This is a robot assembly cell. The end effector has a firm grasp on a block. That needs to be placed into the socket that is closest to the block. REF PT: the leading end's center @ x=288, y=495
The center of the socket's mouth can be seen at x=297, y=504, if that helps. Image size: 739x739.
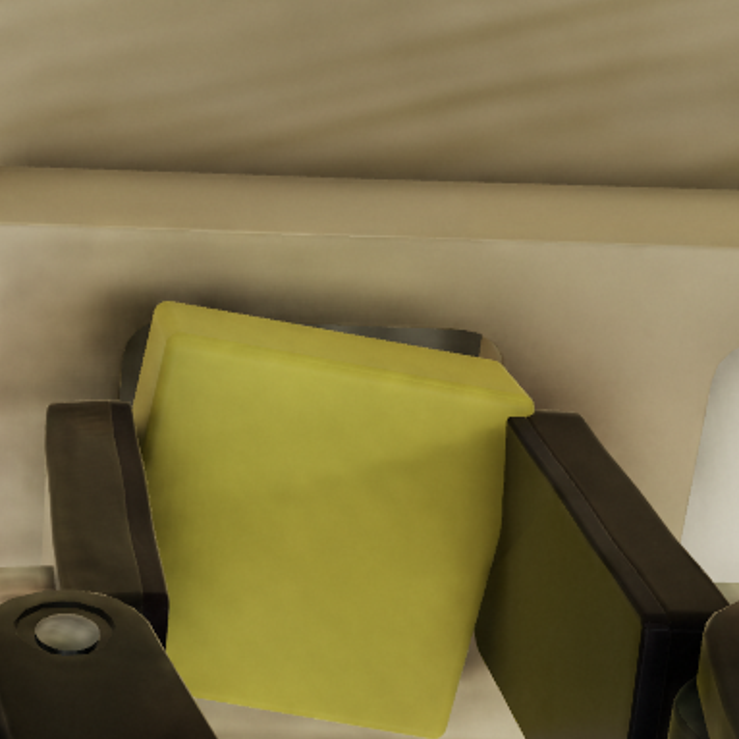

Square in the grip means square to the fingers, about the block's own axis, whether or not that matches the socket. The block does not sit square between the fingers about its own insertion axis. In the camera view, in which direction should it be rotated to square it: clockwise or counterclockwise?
Counterclockwise

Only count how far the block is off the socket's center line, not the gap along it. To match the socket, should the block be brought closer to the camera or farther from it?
Farther

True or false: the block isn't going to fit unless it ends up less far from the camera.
False

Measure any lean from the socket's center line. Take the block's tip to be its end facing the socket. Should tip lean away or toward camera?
toward

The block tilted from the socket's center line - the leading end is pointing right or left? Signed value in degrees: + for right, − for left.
-4

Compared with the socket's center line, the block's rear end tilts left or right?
right

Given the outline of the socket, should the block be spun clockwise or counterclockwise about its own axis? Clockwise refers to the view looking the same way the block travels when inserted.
counterclockwise
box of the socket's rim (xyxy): [99, 316, 512, 679]
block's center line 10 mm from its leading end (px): x=309, y=541
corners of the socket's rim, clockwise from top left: x=124, y=316, x=512, y=332, x=458, y=679, x=99, y=662
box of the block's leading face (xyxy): [80, 295, 504, 686]
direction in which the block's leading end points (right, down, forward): [0.01, -0.24, 0.97]
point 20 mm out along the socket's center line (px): x=329, y=633
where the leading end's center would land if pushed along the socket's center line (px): x=280, y=460
